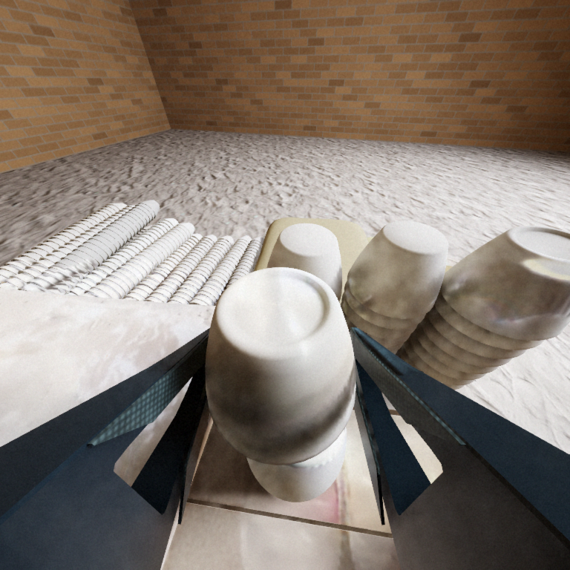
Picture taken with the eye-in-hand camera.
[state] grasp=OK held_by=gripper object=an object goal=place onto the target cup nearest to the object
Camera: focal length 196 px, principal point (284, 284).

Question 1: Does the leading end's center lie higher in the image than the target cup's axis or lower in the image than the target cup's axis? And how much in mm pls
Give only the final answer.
higher, 13 mm

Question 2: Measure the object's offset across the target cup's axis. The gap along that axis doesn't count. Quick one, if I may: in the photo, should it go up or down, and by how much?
Down, 13 mm

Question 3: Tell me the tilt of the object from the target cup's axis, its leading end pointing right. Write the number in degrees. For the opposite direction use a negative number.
1

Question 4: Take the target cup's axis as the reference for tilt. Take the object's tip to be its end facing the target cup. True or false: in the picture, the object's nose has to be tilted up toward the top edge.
True

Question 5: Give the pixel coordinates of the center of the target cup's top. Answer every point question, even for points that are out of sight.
(298, 412)

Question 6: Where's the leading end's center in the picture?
(281, 370)

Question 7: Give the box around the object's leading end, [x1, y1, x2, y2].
[208, 316, 355, 465]

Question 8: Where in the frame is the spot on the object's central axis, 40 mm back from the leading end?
(278, 316)

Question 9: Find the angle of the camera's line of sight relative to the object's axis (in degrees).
26°

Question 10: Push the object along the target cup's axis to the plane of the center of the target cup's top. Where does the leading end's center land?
(281, 386)

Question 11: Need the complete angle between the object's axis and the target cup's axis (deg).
6°
